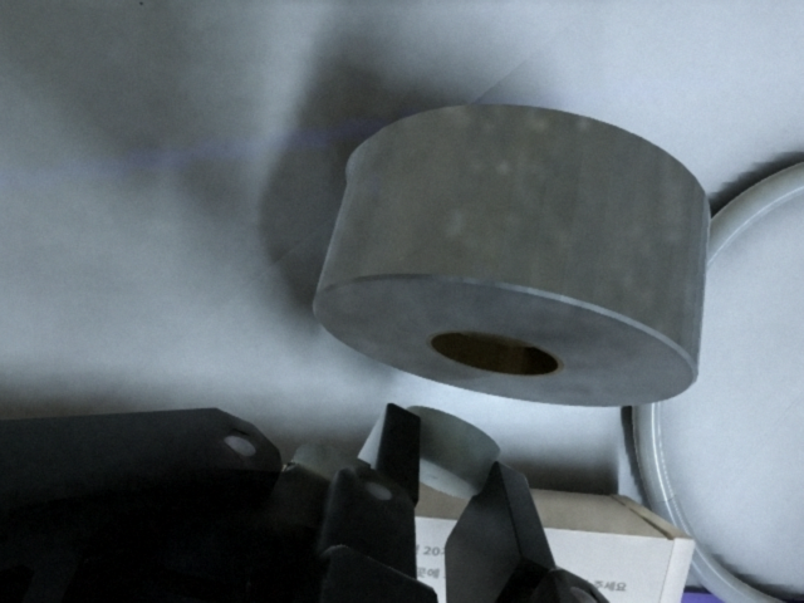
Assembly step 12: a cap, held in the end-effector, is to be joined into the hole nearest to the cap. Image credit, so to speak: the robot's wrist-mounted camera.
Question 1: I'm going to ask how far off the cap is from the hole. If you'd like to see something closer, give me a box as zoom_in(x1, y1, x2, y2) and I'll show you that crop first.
zoom_in(370, 250, 620, 500)
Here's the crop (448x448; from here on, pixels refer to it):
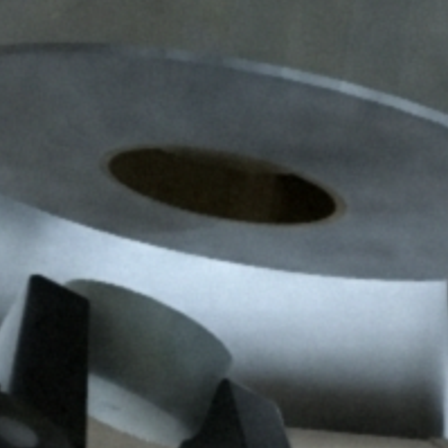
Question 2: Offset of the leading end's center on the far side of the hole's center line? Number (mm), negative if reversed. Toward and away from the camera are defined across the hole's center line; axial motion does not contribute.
15.6
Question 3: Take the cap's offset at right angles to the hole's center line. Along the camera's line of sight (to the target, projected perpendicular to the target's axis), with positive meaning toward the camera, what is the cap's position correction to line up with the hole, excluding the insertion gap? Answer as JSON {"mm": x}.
{"mm": 15.6}
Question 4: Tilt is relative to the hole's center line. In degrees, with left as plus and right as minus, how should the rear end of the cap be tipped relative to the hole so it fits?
-11°
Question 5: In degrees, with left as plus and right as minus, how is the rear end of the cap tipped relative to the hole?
+11°
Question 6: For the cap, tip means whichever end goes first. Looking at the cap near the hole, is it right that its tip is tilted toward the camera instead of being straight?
No
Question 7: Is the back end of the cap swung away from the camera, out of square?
No
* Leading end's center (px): (145, 326)
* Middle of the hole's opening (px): (219, 188)
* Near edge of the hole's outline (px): (228, 155)
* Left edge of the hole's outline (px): (107, 166)
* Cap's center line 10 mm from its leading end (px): (111, 405)
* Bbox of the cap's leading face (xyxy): [60, 278, 233, 372]
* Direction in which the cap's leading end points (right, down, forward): [0.42, -0.80, 0.43]
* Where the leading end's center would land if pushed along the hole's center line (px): (168, 214)
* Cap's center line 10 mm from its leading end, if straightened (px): (128, 413)
